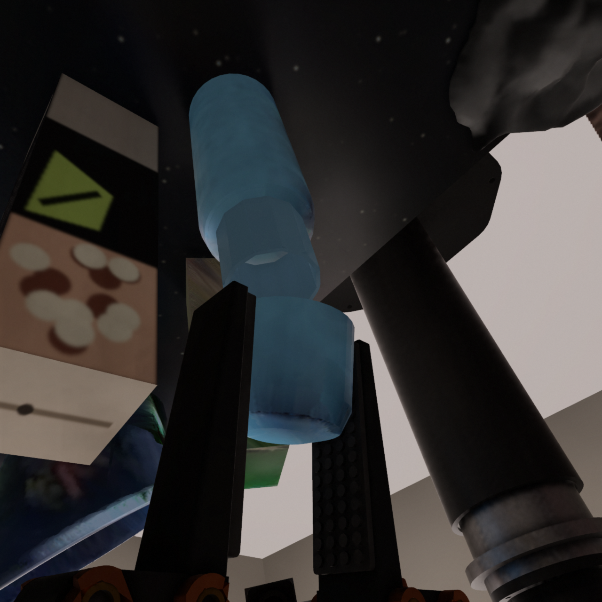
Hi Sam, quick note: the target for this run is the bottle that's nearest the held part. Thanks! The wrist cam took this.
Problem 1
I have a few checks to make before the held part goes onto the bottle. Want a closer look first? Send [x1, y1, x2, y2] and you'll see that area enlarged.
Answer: [100, 150, 430, 480]
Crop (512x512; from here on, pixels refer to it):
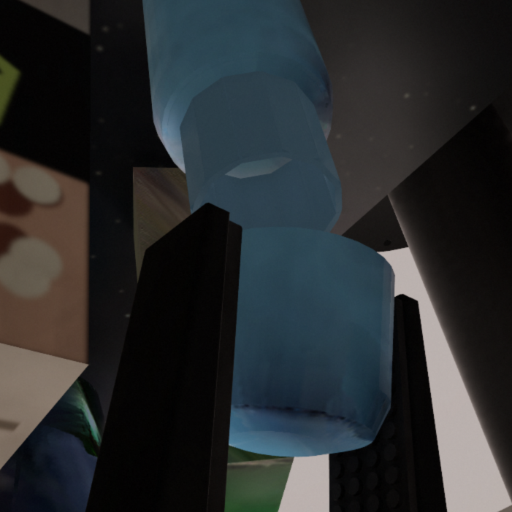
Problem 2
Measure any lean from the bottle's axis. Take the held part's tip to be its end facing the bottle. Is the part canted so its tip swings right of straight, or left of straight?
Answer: Right
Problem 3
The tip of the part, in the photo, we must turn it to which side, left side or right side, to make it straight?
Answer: left
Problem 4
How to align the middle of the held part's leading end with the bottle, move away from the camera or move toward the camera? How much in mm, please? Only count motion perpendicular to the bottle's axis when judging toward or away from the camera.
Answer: away, 1 mm
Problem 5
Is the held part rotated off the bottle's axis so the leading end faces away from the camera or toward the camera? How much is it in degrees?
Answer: toward, 14.1°
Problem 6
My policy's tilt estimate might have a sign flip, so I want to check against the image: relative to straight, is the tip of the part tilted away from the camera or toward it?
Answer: The tip is tilted toward the camera.
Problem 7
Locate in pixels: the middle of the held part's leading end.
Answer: (294, 275)
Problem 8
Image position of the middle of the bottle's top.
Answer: (268, 212)
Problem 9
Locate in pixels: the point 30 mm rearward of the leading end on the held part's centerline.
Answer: (280, 430)
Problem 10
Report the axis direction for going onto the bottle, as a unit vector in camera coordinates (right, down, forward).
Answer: [-0.20, -0.70, 0.69]
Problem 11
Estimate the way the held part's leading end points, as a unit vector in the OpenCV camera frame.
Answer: [0.07, -0.87, 0.48]
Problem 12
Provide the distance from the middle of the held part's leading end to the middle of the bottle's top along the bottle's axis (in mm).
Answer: 20 mm
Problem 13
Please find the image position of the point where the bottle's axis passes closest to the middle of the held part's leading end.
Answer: (285, 282)
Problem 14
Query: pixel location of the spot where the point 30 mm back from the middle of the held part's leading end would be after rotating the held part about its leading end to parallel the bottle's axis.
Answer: (327, 408)
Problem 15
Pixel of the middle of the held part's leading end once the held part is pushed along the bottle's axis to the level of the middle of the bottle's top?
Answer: (277, 205)
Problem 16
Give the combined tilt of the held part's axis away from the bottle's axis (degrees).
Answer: 22.1°
